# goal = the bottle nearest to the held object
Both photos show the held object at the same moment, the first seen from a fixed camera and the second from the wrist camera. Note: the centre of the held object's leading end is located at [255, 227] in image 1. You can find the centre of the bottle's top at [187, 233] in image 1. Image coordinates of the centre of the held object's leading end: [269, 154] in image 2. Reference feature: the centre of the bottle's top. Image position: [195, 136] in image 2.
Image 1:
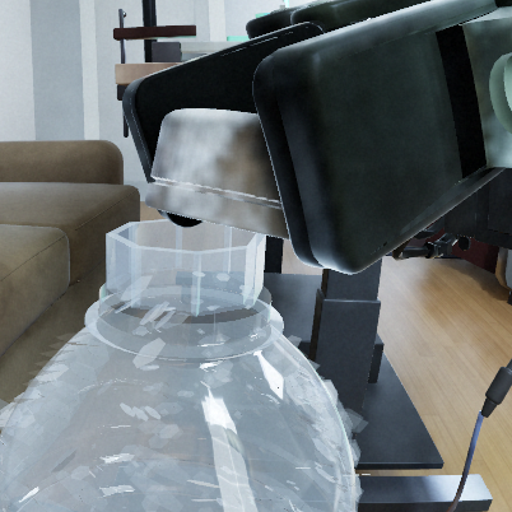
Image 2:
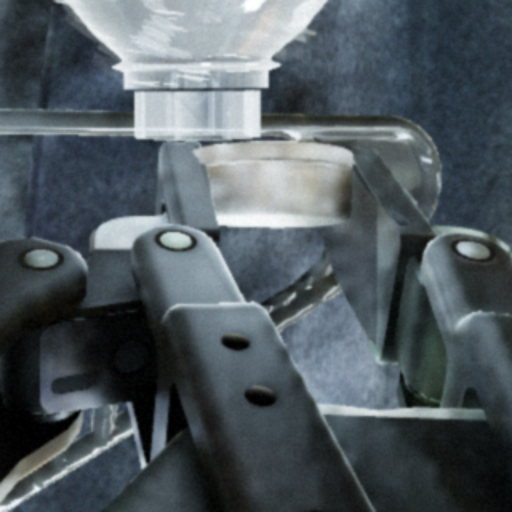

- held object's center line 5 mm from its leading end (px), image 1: [263, 187]
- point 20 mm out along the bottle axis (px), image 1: [187, 91]
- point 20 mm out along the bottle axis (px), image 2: [196, 247]
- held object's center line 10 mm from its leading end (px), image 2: [269, 210]
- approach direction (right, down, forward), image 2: [-0.01, -1.00, -0.07]
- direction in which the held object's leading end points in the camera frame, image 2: [0.02, -0.99, 0.15]
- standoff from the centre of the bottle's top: 3.1 mm
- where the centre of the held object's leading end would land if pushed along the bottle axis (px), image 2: [269, 136]
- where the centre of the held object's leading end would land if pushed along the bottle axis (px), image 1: [254, 252]

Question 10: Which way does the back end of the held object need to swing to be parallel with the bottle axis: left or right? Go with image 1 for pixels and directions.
left

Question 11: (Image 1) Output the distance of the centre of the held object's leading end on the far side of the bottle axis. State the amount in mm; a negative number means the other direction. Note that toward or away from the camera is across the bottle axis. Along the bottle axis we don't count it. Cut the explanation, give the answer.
-9.2

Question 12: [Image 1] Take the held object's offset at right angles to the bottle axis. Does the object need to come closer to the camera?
No.

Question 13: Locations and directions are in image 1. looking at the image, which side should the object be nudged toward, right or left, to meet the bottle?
left

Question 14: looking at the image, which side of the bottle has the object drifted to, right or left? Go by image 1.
right

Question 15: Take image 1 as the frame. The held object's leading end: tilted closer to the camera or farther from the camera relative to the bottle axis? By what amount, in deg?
closer, 9°

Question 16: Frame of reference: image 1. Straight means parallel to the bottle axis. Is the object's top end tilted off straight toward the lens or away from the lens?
Away from the lens, 9 degrees.
